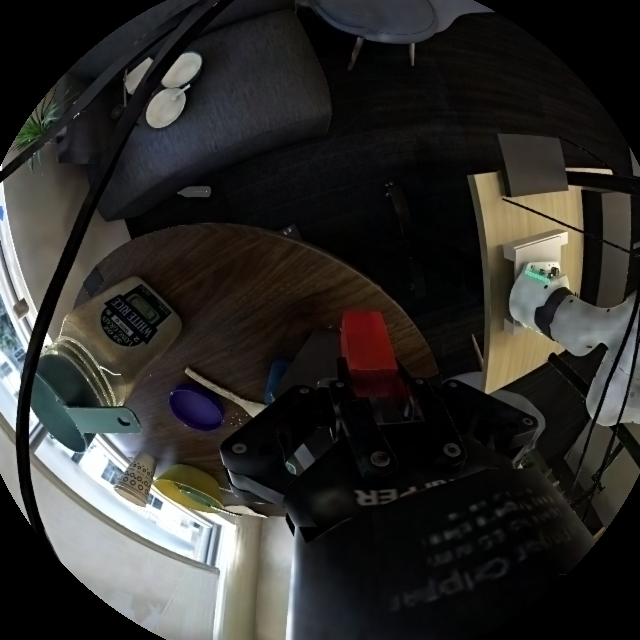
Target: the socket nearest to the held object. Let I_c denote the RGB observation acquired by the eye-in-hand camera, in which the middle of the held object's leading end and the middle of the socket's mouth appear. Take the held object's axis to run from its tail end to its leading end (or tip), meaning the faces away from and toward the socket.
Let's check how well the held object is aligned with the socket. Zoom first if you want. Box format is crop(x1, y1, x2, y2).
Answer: crop(280, 310, 430, 460)
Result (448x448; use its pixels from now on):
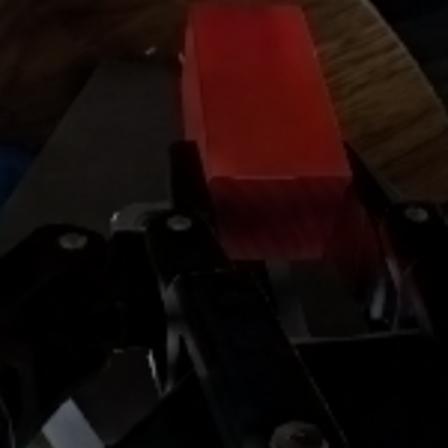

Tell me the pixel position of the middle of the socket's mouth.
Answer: [229, 255]

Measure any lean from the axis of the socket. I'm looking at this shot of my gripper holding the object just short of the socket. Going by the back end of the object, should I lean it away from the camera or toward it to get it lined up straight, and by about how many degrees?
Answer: Away from the camera, 12°

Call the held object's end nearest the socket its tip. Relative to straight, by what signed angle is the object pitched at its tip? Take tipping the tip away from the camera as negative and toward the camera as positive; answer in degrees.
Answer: -12°

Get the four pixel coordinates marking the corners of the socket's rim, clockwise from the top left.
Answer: [162, 183], [265, 185], [310, 340], [180, 344]

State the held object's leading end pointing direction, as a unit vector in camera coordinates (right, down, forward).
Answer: [-0.02, 0.79, 0.61]

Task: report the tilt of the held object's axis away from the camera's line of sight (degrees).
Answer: 43 deg

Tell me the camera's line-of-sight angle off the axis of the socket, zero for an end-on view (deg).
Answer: 48 deg

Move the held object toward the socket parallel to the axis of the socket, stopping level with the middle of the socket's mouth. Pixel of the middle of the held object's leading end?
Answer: [230, 241]

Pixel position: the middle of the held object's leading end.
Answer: [245, 164]

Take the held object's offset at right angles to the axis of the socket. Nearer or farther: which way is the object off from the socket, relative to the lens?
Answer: Farther

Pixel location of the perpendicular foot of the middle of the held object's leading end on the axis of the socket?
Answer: [244, 177]

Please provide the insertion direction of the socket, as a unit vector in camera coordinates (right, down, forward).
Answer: [-0.05, 0.90, 0.44]

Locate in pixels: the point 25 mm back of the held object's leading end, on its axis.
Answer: [259, 91]
